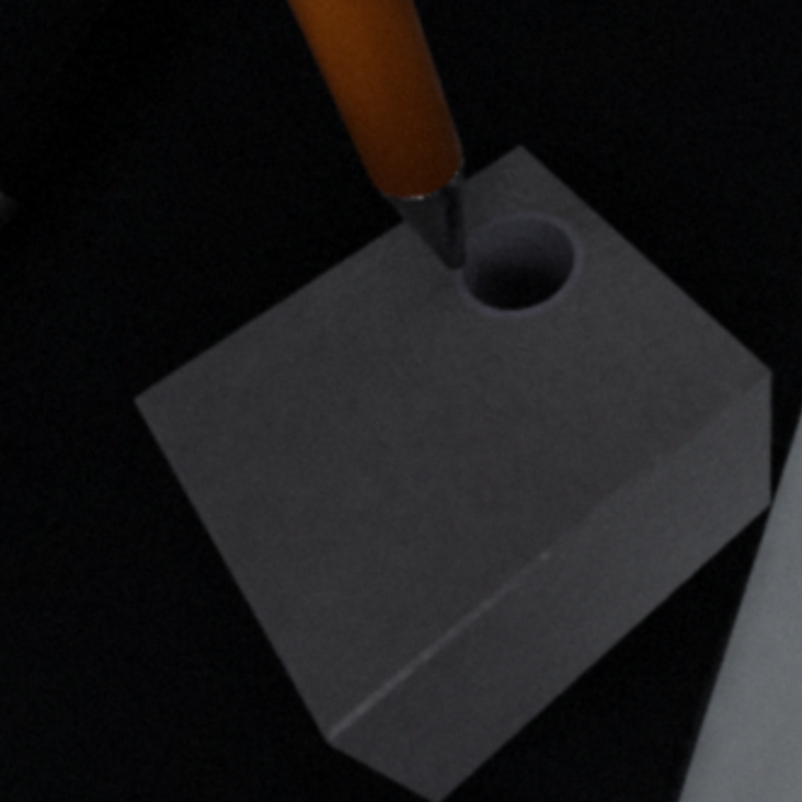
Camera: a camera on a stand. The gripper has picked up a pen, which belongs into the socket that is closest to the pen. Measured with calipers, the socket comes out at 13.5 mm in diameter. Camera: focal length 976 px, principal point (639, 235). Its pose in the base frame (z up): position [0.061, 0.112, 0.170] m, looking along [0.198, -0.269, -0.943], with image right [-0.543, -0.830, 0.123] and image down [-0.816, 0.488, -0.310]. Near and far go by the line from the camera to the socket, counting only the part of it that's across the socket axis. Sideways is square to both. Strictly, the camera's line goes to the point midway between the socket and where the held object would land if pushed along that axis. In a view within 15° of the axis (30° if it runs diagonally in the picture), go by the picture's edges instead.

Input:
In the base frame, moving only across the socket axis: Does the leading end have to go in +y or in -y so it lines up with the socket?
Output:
-y
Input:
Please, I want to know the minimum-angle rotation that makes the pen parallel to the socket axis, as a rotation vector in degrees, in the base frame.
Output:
[-1, 1, 0]
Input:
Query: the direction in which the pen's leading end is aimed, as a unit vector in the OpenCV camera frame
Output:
[0.08, 0.60, 0.79]
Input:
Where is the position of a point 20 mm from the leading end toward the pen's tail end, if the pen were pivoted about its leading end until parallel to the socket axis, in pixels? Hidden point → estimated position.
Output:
(407, 148)
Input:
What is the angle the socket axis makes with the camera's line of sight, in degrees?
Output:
38.2
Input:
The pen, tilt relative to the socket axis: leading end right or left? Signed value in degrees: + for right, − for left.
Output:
-1.0
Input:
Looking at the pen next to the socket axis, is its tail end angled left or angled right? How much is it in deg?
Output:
1.0° right
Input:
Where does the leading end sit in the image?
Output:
(455, 262)
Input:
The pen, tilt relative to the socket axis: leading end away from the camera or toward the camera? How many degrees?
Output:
1.0° away
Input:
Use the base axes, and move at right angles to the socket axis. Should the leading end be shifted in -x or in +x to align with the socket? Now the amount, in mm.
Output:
4 mm -x
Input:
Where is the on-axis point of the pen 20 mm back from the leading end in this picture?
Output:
(411, 149)
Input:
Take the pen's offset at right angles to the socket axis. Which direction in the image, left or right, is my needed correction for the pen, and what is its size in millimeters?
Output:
Right, 7 mm
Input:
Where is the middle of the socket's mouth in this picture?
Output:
(518, 262)
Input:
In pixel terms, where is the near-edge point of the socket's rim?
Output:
(535, 305)
